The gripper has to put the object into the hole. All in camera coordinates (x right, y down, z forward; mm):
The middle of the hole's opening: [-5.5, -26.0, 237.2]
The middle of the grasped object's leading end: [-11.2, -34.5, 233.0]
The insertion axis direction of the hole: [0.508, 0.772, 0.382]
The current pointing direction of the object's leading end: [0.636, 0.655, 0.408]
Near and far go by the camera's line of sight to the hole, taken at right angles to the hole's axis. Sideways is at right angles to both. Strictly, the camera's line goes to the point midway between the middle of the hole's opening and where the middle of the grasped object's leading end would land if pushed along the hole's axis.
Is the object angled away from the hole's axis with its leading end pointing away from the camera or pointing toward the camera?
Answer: away

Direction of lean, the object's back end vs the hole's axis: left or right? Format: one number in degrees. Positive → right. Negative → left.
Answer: -10

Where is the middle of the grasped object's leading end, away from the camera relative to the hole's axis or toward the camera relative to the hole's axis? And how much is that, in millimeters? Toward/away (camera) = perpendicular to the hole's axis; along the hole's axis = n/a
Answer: 0 mm
